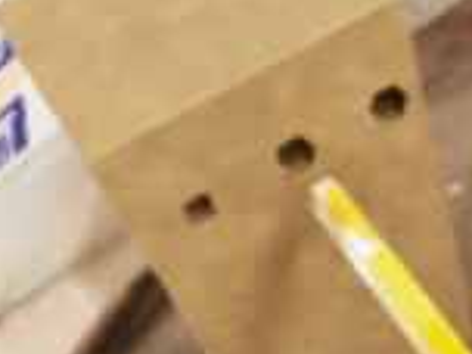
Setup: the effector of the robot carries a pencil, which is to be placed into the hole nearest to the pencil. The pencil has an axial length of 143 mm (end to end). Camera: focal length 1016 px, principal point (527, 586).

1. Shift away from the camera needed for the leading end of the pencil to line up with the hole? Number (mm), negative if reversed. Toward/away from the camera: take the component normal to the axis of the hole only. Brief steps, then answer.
Leading end at (324, 194), hole at (295, 157)
Gap along the axis ≈ 8.7 mm
Pushed straight in, it lands at (305, 169)
Its miss has a component of 15.9 px farther from the camera
Scale that way ≈ 3.67 px/mm
Offset = 15.9 / 3.67 = 4.3 mm
So: -4.3

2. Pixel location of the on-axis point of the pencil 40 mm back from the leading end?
(419, 319)

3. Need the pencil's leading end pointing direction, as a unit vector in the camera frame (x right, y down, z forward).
[-0.55, -0.76, 0.35]

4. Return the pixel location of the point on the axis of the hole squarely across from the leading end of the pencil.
(314, 182)
